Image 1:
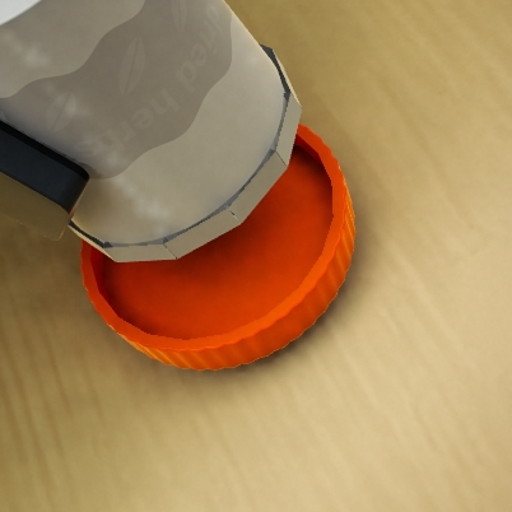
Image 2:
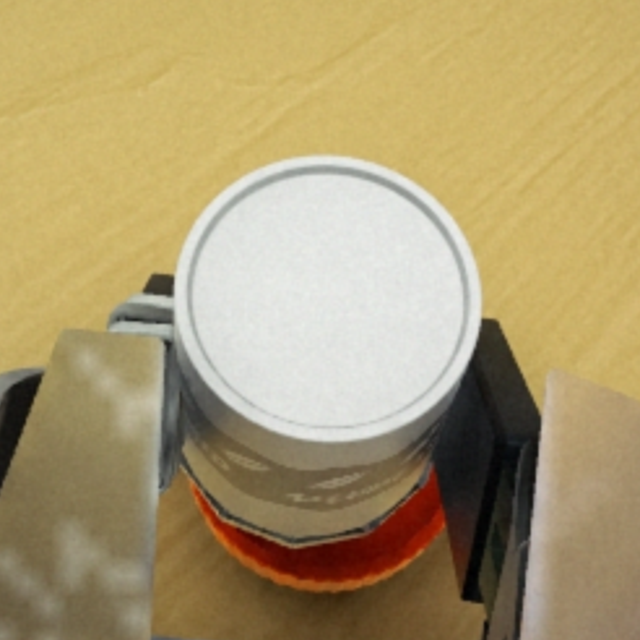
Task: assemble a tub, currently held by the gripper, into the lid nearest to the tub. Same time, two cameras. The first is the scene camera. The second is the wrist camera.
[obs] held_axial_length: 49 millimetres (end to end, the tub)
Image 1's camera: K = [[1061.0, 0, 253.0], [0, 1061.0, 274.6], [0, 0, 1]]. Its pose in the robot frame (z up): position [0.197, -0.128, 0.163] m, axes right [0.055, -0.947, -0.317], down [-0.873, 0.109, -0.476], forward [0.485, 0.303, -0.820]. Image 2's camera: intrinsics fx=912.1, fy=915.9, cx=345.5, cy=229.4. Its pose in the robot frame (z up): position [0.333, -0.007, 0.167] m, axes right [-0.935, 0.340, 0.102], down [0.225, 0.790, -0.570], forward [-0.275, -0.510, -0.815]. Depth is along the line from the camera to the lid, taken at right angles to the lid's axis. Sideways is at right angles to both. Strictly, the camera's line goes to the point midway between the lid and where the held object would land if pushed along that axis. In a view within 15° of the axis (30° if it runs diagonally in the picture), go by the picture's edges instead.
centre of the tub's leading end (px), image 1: (180, 151)
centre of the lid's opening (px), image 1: (208, 222)
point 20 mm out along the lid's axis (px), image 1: (166, 160)
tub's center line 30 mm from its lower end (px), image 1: (84, 32)
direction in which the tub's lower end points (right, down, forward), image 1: [0.43, 0.51, 0.74]
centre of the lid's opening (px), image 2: (328, 433)
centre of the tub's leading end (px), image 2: (307, 404)
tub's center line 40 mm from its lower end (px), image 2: (324, 316)
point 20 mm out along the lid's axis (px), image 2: (339, 385)
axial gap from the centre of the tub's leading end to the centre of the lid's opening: 15.4 mm
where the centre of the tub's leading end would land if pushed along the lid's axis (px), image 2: (301, 440)
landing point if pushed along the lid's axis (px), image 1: (211, 199)
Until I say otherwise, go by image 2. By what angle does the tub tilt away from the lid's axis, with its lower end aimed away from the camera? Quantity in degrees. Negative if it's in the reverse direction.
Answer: 8
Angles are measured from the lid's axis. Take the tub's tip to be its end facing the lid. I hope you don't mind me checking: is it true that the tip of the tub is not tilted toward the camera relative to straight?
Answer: Yes
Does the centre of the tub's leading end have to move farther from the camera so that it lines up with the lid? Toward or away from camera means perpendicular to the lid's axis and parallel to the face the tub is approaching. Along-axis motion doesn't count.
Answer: yes
